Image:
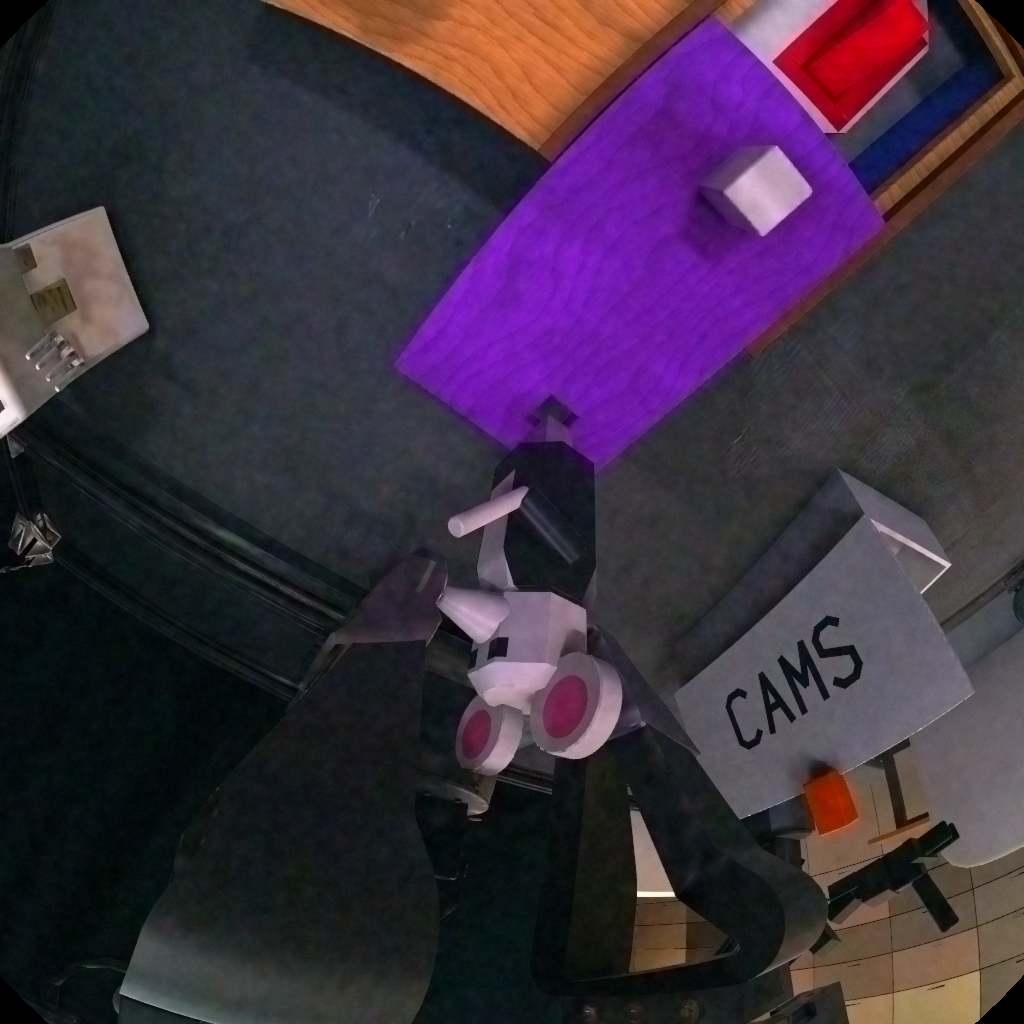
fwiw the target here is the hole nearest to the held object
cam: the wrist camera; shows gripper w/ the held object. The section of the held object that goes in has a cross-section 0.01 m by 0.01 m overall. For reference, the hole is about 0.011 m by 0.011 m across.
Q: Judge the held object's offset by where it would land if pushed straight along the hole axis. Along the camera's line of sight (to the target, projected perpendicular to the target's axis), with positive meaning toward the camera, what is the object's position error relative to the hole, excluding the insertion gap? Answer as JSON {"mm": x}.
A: {"mm": -2.1}
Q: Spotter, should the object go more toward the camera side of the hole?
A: Yes
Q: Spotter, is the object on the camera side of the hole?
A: No
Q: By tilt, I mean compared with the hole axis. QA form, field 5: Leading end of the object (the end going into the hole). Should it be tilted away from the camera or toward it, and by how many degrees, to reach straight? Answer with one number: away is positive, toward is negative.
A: 5.4°
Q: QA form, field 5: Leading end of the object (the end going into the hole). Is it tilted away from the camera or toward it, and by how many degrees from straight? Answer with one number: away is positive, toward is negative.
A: -5.4°
